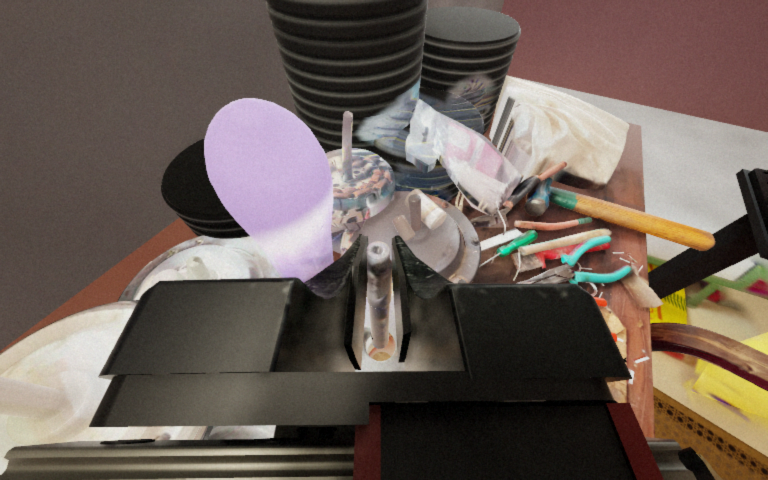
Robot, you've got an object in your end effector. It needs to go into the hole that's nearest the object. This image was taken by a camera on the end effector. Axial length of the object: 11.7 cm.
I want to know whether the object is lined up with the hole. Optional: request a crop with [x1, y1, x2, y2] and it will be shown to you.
[340, 310, 440, 410]
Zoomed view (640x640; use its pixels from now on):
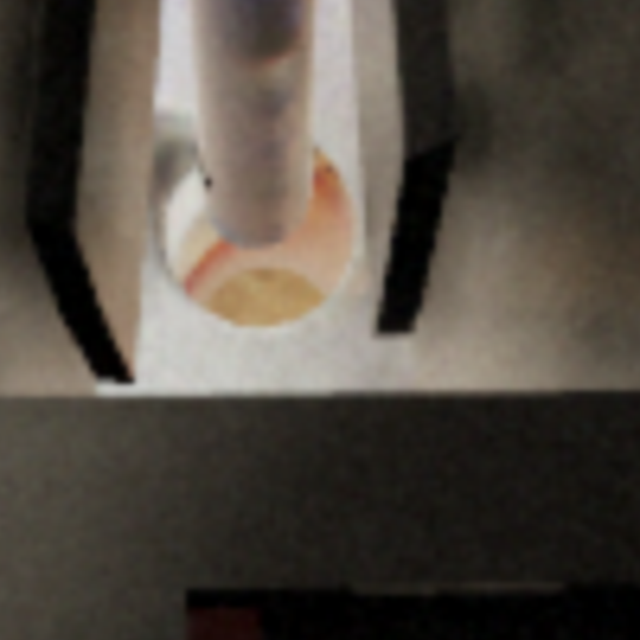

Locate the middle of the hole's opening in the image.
(259, 223)

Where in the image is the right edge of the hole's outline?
(356, 223)

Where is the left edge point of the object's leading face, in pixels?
(203, 196)

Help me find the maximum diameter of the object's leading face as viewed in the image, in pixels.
107 px

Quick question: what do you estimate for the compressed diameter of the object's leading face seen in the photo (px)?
106 px

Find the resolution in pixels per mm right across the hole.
7.0

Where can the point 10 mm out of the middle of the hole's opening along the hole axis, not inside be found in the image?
(258, 204)

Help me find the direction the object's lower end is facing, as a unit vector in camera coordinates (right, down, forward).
[0.00, 0.68, 0.74]

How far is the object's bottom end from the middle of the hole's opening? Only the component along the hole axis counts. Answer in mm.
Hard to tell when looking along the axis: probably 6 to 33 mm. A side view would settle it.

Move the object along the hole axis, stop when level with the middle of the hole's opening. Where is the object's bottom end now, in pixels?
(259, 238)

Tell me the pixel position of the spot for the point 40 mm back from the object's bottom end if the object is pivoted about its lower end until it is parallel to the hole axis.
(250, 99)

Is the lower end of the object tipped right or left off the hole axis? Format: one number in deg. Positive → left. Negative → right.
0

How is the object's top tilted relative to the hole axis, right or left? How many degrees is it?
0 deg

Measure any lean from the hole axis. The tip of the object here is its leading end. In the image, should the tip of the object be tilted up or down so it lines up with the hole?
up

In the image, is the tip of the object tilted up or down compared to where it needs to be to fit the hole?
down
